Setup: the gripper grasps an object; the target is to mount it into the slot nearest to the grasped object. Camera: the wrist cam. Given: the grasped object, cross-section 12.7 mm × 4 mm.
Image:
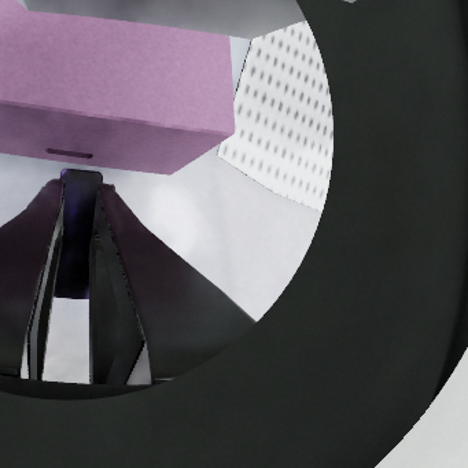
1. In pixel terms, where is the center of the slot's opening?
(69, 153)
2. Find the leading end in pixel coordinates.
(82, 169)
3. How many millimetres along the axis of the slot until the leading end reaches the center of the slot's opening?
5.0 mm
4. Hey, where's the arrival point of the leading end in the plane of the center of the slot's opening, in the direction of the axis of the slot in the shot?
(83, 153)
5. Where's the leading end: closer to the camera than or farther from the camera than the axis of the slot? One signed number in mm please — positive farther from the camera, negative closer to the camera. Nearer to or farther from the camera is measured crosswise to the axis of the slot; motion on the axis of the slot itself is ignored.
-2.0
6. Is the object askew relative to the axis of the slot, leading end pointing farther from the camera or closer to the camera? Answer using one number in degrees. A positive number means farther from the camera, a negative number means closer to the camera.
-9
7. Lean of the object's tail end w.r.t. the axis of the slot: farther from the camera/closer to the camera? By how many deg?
9 degrees farther
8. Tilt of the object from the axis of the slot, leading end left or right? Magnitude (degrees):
1 degree left
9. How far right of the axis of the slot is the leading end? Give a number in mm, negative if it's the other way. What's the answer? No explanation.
4.4
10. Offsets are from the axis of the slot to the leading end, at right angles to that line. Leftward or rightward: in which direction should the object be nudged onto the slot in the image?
Leftward
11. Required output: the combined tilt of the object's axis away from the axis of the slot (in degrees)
9
